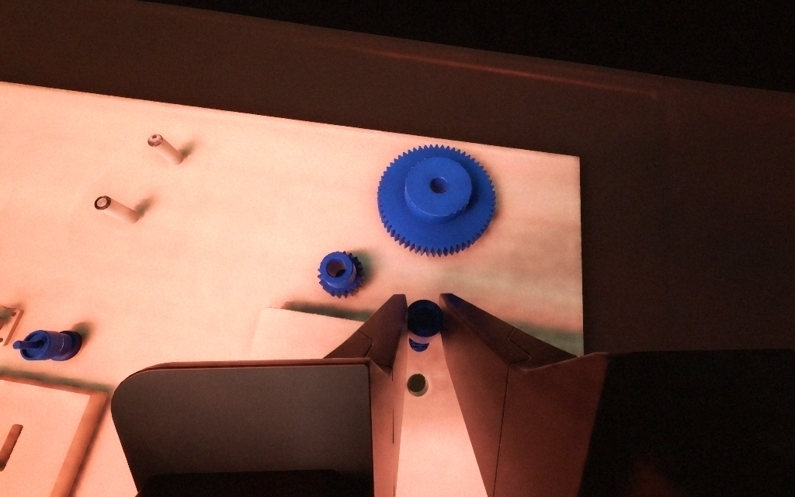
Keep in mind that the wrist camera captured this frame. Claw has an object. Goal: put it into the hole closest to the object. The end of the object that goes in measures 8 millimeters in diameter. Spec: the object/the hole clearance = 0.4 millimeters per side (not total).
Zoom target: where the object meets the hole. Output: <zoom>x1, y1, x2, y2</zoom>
<zoom>330, 250, 520, 440</zoom>
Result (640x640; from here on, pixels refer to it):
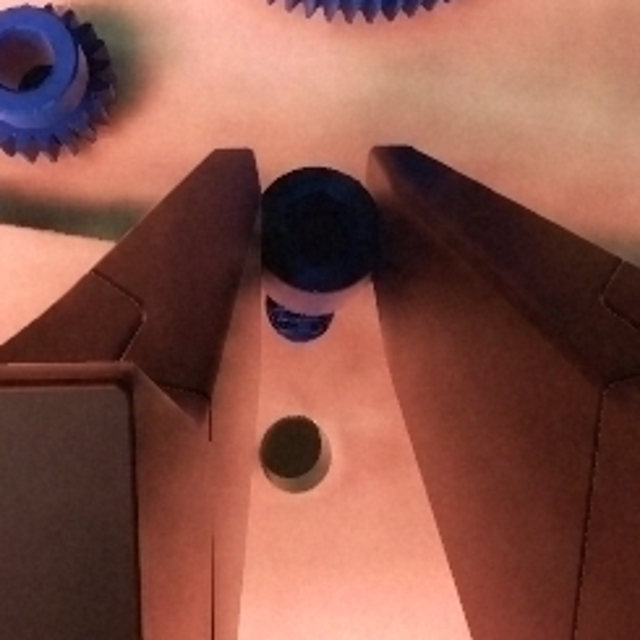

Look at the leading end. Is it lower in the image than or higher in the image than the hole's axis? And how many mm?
Higher, 17 mm

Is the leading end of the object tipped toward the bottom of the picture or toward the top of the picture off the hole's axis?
Down

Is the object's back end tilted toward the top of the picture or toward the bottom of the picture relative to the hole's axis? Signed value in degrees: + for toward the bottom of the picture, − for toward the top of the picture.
-14

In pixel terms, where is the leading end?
[299, 307]

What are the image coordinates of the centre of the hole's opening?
[295, 453]

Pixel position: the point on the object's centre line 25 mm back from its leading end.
[316, 236]

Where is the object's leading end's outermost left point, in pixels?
[264, 307]

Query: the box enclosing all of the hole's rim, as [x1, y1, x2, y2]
[260, 416, 330, 491]

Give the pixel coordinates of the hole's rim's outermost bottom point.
[296, 492]

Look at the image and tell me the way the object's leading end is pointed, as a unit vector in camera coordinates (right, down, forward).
[-0.01, 0.52, 0.85]

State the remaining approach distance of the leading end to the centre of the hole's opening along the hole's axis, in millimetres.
Unclear from nearly end-on: roughly 15 to 30 mm. A look from the side would help.

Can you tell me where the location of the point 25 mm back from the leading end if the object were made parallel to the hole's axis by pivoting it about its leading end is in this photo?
[316, 300]

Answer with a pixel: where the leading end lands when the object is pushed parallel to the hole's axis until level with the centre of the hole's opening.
[291, 310]
